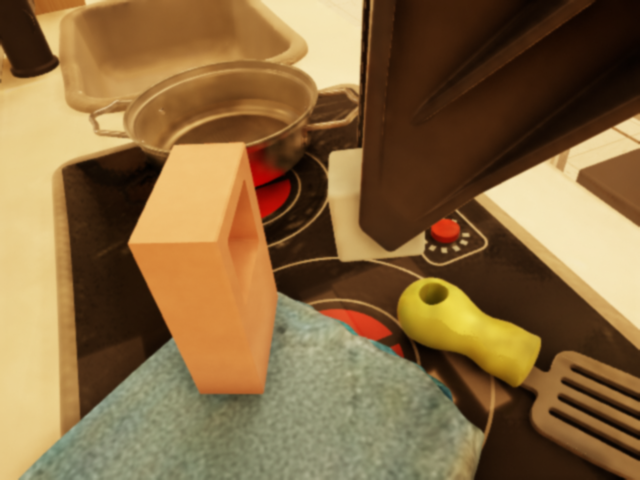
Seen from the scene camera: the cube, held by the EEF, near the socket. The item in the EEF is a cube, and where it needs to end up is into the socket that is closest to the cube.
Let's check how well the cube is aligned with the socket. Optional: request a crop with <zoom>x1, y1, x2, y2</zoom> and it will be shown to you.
<zoom>80, 10, 410, 340</zoom>
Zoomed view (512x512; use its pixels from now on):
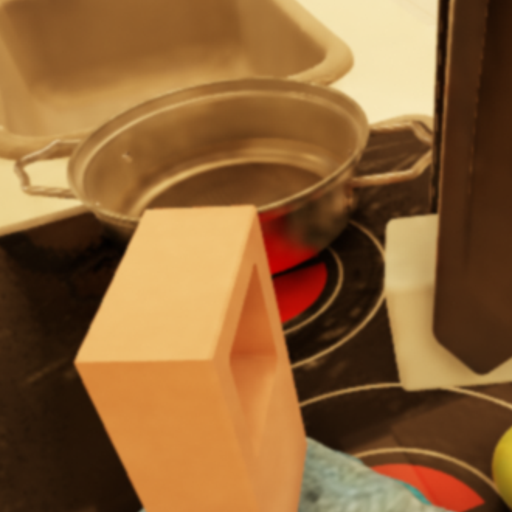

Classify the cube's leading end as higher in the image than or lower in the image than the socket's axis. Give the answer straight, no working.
higher

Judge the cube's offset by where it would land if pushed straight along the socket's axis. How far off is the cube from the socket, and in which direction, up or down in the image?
9.5 mm up

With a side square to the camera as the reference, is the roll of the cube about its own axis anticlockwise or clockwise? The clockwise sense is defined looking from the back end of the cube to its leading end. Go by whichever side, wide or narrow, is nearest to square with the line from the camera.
anticlockwise

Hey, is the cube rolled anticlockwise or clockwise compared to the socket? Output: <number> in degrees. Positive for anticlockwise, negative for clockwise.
-6

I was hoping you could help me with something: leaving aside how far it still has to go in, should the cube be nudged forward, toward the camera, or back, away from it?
forward

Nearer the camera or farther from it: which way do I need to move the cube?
Nearer the camera.

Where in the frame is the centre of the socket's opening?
x=256, y=359

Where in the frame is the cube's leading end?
x=393, y=304

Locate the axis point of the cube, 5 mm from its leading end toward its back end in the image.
x=420, y=301

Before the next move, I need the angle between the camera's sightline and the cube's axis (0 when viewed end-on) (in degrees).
85°

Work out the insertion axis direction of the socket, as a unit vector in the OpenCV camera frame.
[-1.00, 0.02, 0.10]

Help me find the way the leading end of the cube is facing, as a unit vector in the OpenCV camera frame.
[-0.99, 0.10, 0.12]

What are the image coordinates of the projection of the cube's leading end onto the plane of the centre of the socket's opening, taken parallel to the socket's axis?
x=260, y=307

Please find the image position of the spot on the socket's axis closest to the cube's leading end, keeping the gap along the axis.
x=392, y=356

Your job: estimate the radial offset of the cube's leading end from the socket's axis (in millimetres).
10.4 mm
